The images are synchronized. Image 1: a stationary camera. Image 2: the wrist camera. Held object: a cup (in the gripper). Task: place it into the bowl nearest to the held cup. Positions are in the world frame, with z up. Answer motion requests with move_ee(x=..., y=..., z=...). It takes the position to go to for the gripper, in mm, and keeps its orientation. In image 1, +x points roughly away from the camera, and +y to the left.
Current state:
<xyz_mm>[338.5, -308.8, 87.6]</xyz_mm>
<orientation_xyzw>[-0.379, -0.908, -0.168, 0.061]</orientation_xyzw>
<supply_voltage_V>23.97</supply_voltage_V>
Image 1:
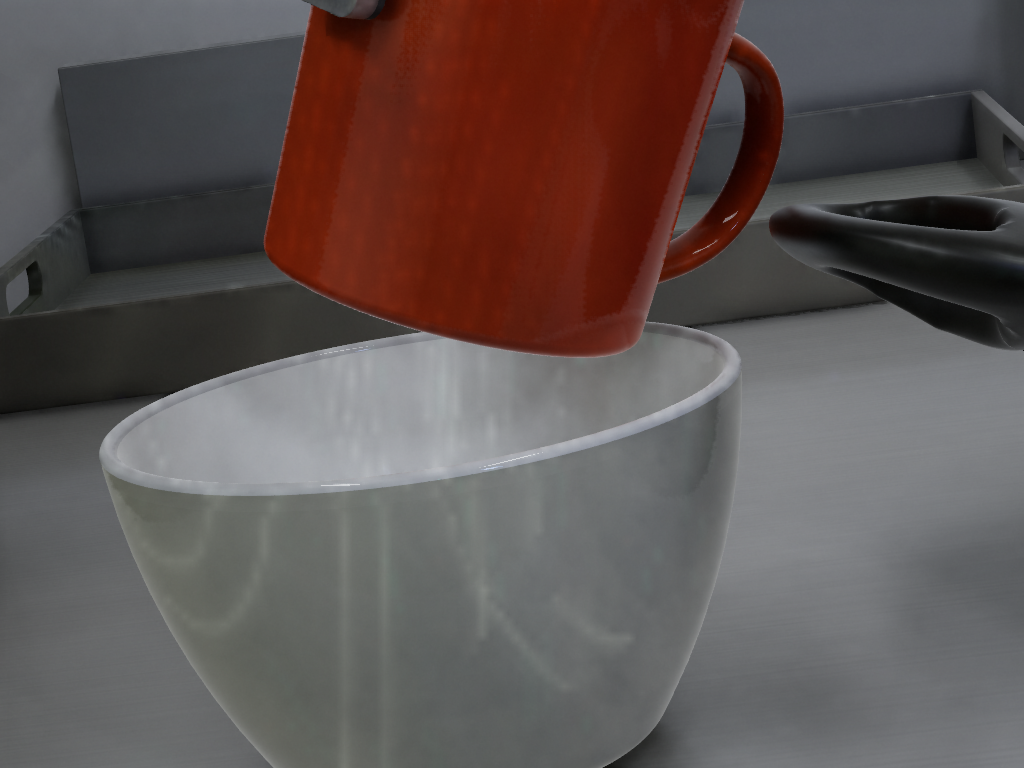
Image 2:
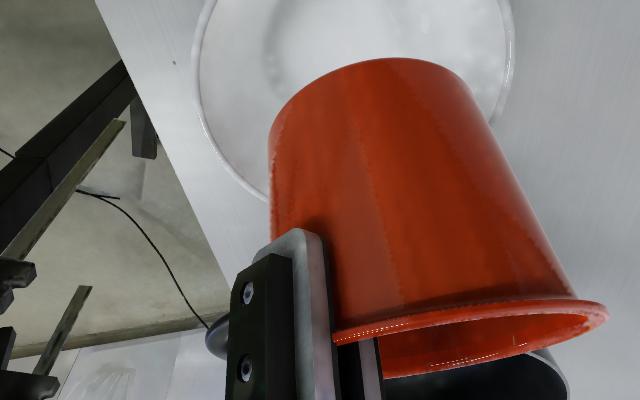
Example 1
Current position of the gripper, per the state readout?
[338.5, -308.8, 87.6]

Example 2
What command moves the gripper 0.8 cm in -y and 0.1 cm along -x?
move_ee(x=337.5, y=-316.8, z=87.6)
